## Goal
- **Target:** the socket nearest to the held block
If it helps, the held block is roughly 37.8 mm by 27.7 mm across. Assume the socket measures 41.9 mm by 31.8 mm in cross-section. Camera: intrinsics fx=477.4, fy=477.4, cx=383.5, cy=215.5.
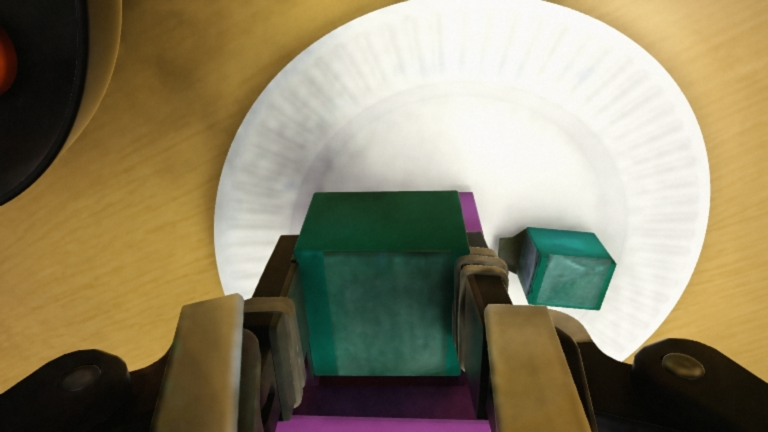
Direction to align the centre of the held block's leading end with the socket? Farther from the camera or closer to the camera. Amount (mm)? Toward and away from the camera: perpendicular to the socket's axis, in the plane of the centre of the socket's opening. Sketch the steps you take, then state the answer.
Leading end at (387,339), socket at (386,343)
Gap along the axis ≈ 3.6 mm
Pushed straight in, it lands at (387,349)
Its miss has a component of 5.8 px closer to the camera
Scale that way ≈ 2.52 px/mm
Offset = 5.8 / 2.52 = 2.3 mm
So: farther, 2.3 mm

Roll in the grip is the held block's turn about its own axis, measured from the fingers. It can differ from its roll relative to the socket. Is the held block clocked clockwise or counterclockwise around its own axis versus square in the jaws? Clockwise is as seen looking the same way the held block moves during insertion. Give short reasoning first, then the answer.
Across its leading end, its midline runs from (318,339) to (456,339)
Square in the fingers, that would run from (318,340) to (456,337)
So it's rolled about 2° clockwise
So: clockwise

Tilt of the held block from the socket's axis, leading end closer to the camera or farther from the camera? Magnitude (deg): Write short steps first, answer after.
Leading end at (387,339)
30 mm back along its center line: (383,249)
If it were straight, that would be at (383,245)
The difference has a component of 4.2 px closer to the camera
At about 2.14 px/mm, that's 4.2 / 2.14 = 2.0 mm
Its rear end leans asin(2.0 / 30) = 4° that way, so its leading end points farther from the camera
So: farther, 4°

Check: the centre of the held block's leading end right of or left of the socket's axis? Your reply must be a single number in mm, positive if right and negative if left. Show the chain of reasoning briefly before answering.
Leading end at (387,339), socket at (386,343)
Gap along the axis ≈ 3.6 mm
Pushed straight in, it lands at (387,349)
Its miss has a component of 0.7 px right
Scale that way ≈ 3.58 px/mm
Offset = 0.7 / 3.58 = 0.2 mm
So: 0.2

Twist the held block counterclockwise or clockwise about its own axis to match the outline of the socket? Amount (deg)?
clockwise, 1°
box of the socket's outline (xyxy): [301, 306, 467, 388]
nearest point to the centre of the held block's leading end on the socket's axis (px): (386,333)
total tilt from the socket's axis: 4°
